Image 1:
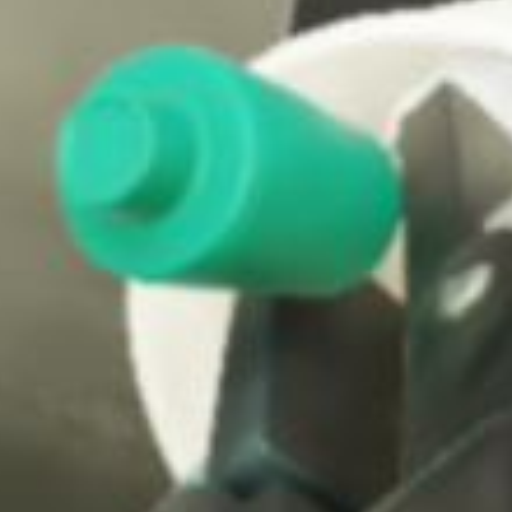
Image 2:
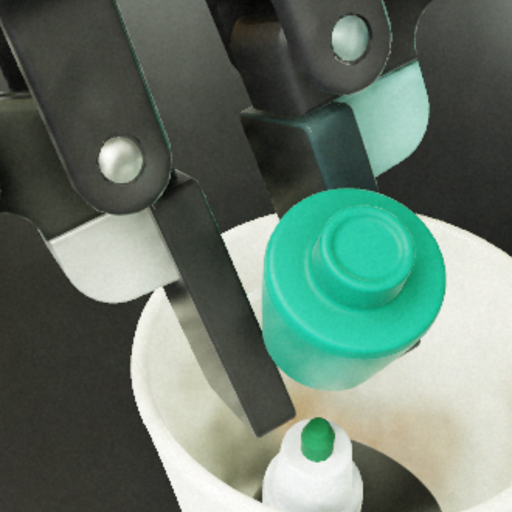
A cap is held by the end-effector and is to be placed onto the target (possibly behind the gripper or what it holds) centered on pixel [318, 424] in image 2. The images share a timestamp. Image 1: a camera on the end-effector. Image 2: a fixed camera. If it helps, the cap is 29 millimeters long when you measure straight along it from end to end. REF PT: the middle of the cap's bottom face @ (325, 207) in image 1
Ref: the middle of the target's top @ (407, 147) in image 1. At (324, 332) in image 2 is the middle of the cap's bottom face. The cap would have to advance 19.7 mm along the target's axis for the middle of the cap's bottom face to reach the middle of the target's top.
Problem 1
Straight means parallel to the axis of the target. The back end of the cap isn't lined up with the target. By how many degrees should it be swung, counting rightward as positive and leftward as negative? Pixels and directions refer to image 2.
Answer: -9°
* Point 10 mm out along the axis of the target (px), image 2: (319, 381)
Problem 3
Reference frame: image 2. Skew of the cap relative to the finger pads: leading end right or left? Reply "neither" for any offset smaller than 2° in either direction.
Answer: neither
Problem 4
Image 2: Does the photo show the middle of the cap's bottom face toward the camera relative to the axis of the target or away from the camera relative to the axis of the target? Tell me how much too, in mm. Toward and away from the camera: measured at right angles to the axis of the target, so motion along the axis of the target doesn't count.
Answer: 0 mm
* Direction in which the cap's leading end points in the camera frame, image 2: [-0.04, 0.24, 0.97]
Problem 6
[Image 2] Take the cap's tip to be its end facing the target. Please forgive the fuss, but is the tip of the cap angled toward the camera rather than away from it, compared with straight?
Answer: No
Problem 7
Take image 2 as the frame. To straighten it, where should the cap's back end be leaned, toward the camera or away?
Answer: It should be leaned away from the camera.
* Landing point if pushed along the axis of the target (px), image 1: (403, 151)
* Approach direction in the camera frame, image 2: [0.08, 0.67, 0.74]
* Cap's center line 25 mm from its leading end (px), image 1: (130, 149)
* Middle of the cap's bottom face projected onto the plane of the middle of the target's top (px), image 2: (322, 422)
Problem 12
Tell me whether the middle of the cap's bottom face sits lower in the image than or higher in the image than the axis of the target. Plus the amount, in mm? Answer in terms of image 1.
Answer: 0 mm
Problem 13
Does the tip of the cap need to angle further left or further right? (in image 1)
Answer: Further left
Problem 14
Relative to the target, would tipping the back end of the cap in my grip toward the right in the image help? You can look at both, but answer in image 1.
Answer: Yes
